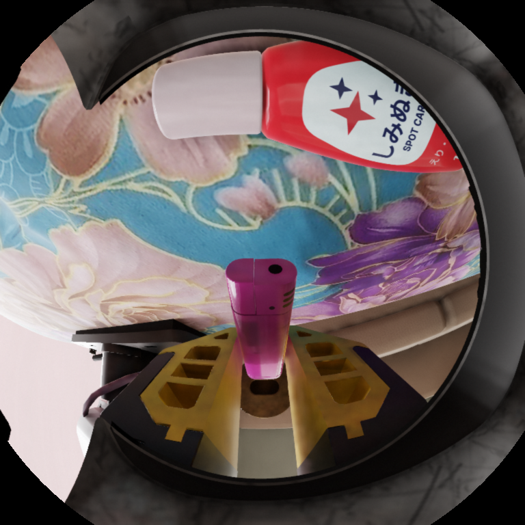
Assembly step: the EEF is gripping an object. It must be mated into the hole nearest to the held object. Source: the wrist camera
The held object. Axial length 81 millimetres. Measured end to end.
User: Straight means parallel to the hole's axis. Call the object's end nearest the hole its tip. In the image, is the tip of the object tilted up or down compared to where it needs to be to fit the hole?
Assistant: down

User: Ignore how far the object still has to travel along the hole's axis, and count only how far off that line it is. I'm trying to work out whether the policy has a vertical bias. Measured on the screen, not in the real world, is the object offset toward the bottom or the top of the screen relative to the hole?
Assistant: Top

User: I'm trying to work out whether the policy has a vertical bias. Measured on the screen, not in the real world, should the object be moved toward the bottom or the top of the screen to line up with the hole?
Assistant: Bottom

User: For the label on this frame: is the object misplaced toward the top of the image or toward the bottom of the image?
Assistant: Top
